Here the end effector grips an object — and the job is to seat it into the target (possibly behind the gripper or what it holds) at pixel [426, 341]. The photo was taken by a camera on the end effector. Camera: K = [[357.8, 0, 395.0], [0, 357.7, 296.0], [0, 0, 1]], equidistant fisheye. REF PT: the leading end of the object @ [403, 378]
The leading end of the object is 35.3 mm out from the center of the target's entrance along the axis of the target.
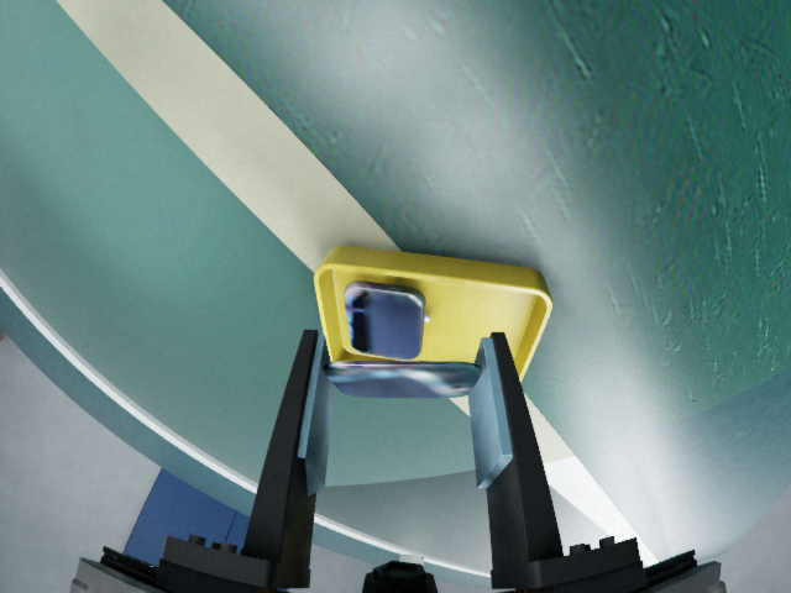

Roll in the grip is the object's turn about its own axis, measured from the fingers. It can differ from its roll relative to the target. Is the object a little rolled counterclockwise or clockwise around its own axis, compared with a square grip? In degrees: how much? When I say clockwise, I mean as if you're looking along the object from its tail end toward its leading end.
5° counterclockwise

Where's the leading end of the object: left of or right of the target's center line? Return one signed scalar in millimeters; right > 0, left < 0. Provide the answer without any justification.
-6

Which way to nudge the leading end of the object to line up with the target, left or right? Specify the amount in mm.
6 mm right

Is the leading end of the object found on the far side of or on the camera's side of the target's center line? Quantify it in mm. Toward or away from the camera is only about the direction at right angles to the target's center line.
20 mm to the camera's side

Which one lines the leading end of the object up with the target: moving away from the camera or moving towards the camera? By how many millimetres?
20 mm away

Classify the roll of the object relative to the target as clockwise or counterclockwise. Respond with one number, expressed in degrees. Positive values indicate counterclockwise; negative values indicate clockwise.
3

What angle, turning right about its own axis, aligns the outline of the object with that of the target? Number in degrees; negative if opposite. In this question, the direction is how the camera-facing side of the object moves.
3

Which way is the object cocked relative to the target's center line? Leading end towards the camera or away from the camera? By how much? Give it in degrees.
19° towards

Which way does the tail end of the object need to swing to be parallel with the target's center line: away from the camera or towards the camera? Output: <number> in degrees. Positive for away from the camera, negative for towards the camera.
-19

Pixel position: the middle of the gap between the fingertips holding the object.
[403, 363]

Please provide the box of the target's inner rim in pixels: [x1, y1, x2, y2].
[316, 266, 552, 397]

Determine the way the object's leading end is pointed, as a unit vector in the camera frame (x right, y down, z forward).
[0.03, -0.87, 0.49]

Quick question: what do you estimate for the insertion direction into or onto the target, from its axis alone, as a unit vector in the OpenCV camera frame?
[0.18, -0.64, 0.74]

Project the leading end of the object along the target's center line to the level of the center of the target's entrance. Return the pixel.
[418, 305]
